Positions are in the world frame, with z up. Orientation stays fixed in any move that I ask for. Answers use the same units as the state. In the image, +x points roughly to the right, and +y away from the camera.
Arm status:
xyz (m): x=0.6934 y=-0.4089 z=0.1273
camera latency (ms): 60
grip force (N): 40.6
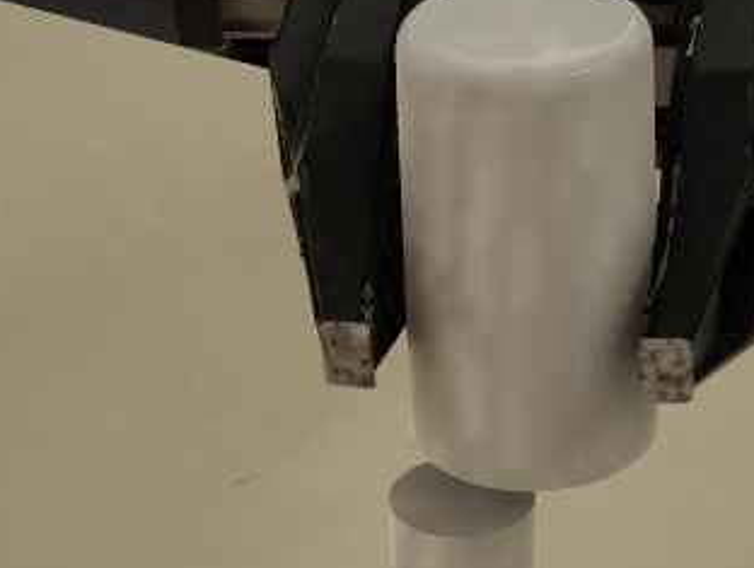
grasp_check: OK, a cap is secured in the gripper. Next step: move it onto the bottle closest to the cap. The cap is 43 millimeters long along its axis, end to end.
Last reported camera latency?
60 ms

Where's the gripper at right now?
x=0.6934 y=-0.4089 z=0.1273

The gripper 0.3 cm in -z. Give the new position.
x=0.6934 y=-0.4089 z=0.1243
